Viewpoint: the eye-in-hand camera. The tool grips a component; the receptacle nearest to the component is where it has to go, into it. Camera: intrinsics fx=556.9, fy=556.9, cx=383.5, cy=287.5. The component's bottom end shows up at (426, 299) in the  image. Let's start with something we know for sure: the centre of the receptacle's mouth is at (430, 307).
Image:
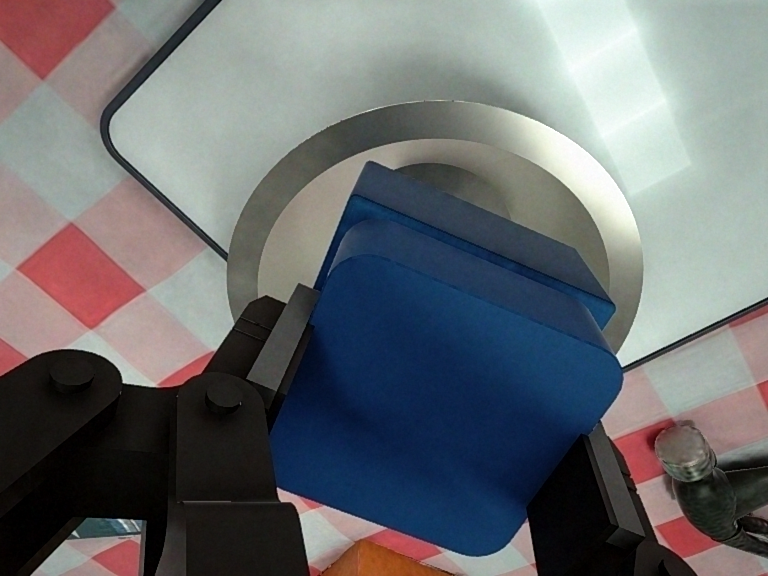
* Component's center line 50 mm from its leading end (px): (427, 400)
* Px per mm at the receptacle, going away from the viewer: 2.4
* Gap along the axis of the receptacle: 16 mm
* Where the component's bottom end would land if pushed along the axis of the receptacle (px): (425, 270)
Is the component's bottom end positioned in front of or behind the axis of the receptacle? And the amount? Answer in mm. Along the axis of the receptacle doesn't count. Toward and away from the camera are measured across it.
In front, 15 mm
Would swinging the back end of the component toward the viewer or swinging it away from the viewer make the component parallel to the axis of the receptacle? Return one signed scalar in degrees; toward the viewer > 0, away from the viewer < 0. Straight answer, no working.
-10
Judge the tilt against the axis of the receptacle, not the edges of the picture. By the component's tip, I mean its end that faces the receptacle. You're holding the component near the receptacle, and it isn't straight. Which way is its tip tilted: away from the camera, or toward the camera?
away
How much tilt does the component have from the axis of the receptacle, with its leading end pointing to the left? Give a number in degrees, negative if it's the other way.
-1
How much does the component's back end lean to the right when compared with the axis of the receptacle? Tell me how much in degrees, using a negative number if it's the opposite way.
-1
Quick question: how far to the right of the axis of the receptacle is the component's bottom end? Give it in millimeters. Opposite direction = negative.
-1
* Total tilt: 10 deg
